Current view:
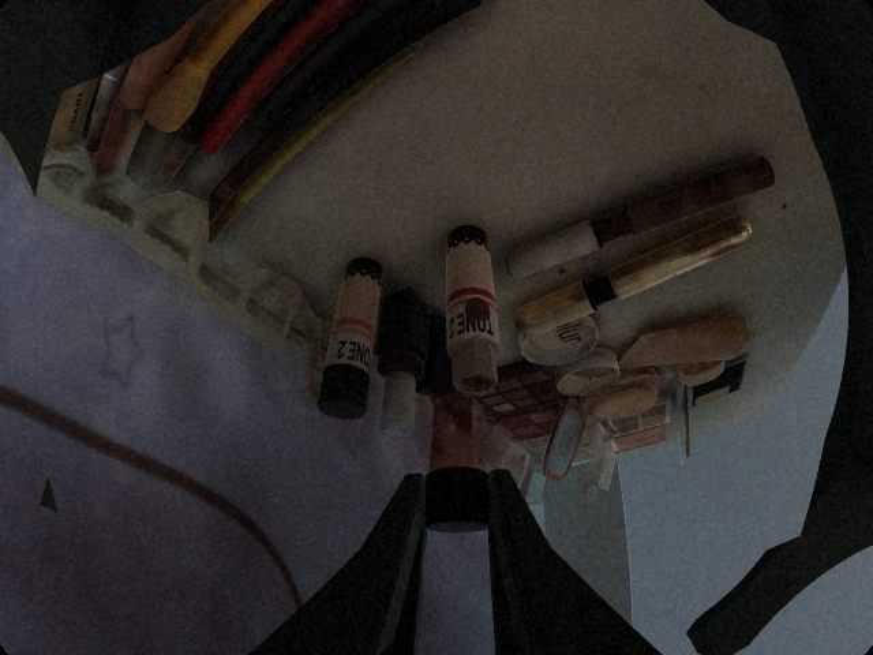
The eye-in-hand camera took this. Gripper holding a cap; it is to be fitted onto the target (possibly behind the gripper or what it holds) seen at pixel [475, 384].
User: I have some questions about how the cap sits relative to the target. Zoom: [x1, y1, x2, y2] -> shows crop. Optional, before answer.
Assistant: [350, 330, 570, 550]
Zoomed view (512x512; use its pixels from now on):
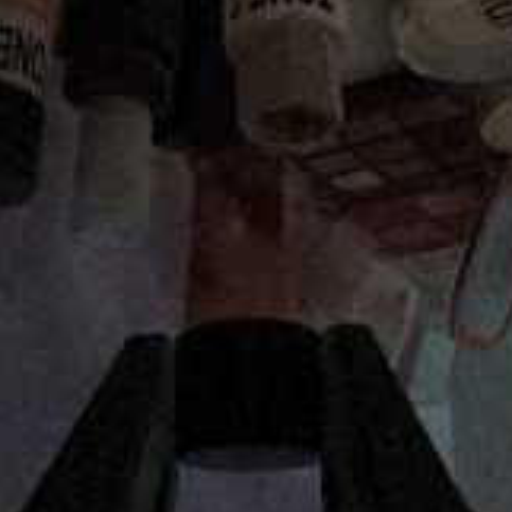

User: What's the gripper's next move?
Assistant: Swing the cap's tail end 6 degrees away from the viewer, pivoting on its leading end. Shift the cap 6.3 mm to the right. Then slide it straight on.
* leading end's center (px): (248, 340)
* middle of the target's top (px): (290, 125)
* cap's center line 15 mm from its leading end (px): (249, 452)
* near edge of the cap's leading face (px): (246, 315)
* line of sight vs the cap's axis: 72 degrees
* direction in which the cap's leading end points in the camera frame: [0.01, -0.75, 0.66]
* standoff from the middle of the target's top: 31.2 mm
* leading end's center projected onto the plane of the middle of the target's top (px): (246, 128)
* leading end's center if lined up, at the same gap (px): (297, 339)
